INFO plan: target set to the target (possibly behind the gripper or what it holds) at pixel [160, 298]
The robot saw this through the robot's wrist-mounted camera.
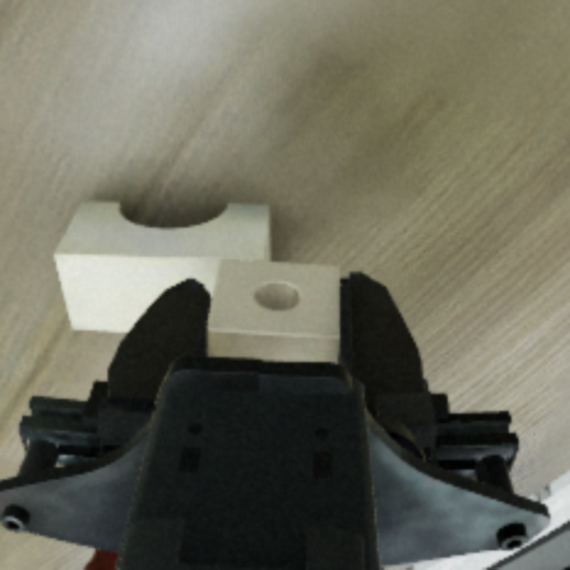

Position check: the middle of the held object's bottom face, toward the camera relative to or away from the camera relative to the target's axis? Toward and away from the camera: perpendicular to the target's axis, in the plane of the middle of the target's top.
Toward
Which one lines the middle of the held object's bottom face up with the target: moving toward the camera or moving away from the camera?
Away
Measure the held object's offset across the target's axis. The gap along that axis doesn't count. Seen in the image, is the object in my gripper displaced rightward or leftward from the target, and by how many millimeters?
Rightward, 31.7 mm
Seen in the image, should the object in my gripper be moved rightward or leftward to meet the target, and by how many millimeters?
Leftward, 31.7 mm
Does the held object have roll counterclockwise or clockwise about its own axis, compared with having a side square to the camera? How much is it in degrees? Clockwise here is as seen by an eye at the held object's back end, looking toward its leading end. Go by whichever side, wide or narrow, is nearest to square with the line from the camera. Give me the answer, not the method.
Clockwise, 0.3 deg
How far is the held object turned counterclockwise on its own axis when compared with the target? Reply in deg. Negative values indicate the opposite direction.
-3.0
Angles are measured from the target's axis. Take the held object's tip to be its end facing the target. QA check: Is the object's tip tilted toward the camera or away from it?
The tip is tilted 3.1° away from the camera.
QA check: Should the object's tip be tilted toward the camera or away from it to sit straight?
The tip should be tilted 3.1° toward the camera.
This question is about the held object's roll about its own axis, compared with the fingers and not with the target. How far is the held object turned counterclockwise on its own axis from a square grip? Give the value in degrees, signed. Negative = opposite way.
-2.5
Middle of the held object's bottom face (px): (276, 305)
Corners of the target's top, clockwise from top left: (53, 253), (265, 260), (266, 339), (71, 329)
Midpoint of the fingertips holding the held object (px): (275, 322)
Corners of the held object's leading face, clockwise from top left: (219, 256), (340, 263), (328, 349), (218, 342)
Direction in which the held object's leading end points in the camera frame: [0.07, -0.48, 0.87]
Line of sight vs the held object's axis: 37.2 deg
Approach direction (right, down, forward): [0.07, -0.53, 0.84]
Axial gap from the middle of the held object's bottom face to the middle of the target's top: 11.2 mm
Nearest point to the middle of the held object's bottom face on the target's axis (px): (153, 323)
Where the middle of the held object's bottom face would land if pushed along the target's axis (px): (278, 279)
